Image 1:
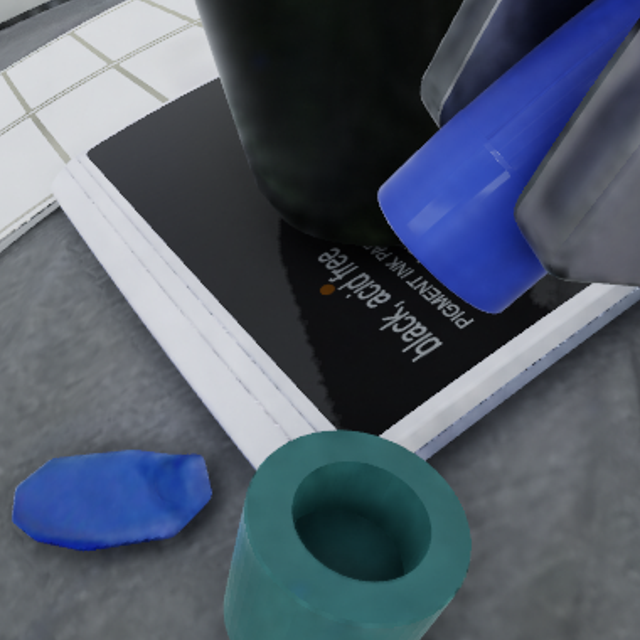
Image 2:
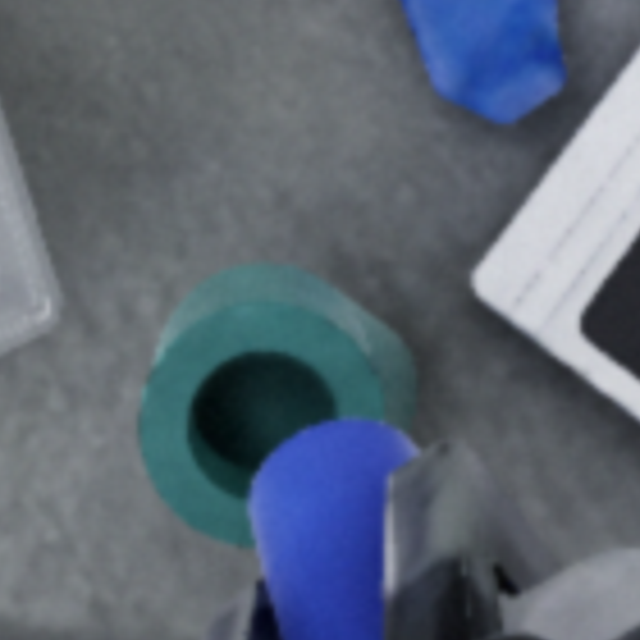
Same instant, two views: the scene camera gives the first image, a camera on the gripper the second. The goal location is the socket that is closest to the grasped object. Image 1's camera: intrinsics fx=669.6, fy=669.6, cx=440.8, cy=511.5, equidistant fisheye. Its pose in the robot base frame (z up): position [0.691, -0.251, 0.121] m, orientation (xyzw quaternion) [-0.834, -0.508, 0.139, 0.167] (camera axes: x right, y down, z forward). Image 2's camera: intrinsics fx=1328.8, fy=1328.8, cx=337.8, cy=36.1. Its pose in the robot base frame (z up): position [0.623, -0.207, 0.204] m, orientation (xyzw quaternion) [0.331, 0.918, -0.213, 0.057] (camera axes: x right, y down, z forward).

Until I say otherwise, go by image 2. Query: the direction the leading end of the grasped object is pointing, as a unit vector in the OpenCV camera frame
[-0.22, -0.38, 0.90]
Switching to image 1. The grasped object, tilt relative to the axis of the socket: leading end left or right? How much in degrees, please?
left, 21 deg
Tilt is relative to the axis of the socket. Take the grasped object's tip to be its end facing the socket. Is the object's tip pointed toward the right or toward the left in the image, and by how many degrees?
Toward the left, 21°
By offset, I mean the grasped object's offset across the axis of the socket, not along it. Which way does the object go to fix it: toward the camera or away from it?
Toward the camera, 7 mm.
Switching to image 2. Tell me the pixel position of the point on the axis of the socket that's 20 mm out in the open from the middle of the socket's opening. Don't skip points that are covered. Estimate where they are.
[262, 484]
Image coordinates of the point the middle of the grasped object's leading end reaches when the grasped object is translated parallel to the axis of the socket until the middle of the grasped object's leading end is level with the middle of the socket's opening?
[322, 390]
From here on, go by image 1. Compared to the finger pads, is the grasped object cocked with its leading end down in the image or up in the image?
down
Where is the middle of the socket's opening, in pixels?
[363, 518]
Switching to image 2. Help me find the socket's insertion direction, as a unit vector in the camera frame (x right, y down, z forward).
[-0.05, -0.01, 1.00]
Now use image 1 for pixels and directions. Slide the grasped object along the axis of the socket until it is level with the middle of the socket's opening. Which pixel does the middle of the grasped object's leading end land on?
[347, 466]
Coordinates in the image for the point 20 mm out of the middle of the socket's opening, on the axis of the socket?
[416, 408]
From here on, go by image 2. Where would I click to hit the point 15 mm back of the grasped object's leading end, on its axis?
[377, 613]
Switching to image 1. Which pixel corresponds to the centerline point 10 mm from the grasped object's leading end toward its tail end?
[516, 181]
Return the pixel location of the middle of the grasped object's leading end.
[441, 249]
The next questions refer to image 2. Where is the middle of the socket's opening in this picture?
[263, 426]
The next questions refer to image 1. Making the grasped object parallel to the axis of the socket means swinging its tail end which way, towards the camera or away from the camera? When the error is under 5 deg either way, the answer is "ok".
towards
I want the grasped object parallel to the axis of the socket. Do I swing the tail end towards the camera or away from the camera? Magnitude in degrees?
towards, 12 deg
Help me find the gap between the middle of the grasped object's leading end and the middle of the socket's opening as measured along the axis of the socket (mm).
34 mm
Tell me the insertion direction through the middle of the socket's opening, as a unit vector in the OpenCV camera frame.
[-0.36, 0.57, 0.74]
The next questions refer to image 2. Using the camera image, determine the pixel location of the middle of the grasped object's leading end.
[337, 490]
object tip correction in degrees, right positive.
8
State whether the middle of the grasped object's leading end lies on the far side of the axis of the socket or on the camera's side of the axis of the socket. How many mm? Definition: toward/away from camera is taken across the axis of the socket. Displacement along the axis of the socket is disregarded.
camera's side, 4 mm
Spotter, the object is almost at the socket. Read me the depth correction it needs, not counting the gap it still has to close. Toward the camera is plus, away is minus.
-4 mm
